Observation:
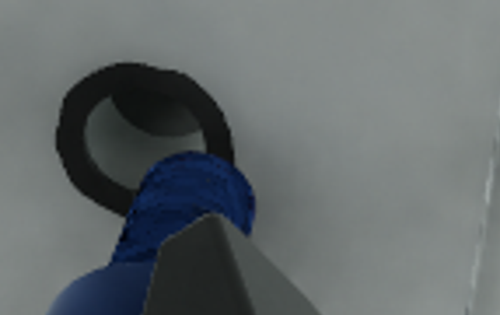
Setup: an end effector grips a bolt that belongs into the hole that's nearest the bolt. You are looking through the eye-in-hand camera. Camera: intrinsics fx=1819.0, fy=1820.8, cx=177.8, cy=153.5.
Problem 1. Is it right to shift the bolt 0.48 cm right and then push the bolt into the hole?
No. That move goes the wrong way. Move the bolt 0.48 cm left. Then guide it straight in.
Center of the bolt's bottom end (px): (197, 201)
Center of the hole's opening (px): (144, 144)
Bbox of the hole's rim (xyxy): [83, 89, 204, 198]
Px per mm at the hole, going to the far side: 12.3
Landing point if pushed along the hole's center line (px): (206, 171)
